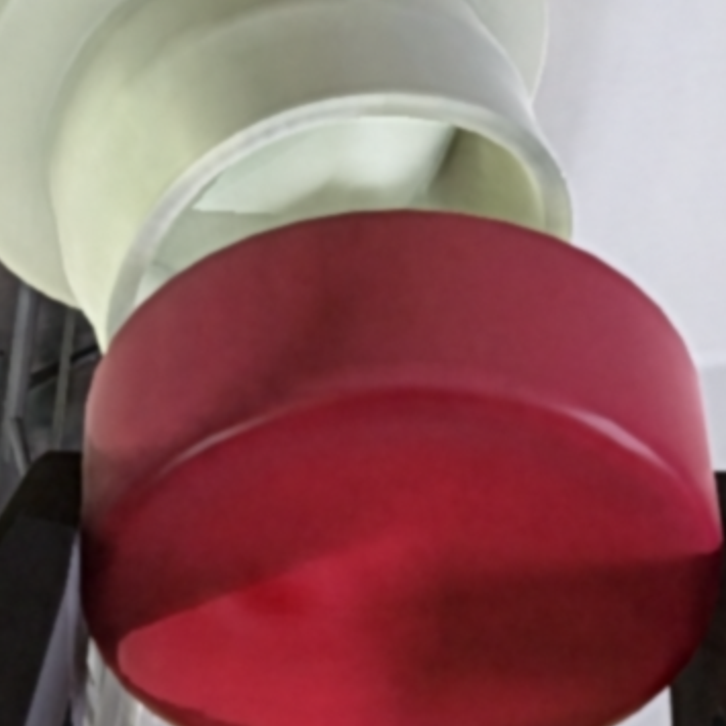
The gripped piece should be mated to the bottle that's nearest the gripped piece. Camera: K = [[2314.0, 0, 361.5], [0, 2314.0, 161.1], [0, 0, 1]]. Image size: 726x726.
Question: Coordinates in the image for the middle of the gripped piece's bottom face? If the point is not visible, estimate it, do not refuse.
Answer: (394, 431)

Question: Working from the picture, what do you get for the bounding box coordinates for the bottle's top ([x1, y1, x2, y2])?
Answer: [104, 92, 576, 465]

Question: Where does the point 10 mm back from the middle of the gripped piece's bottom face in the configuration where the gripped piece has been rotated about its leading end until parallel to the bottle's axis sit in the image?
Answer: (446, 549)

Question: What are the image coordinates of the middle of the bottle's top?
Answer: (344, 290)

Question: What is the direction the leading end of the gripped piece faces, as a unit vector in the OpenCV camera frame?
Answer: [-0.02, -0.66, 0.75]

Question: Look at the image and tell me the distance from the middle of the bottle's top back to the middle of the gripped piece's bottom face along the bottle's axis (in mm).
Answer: 13.5

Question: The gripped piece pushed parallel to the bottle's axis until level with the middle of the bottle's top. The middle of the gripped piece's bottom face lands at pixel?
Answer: (332, 290)

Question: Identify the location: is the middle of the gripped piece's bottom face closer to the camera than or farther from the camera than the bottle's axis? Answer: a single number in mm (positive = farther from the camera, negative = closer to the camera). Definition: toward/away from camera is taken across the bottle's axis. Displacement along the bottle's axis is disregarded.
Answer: -0.5

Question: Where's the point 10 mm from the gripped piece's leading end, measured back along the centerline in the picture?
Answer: (399, 558)
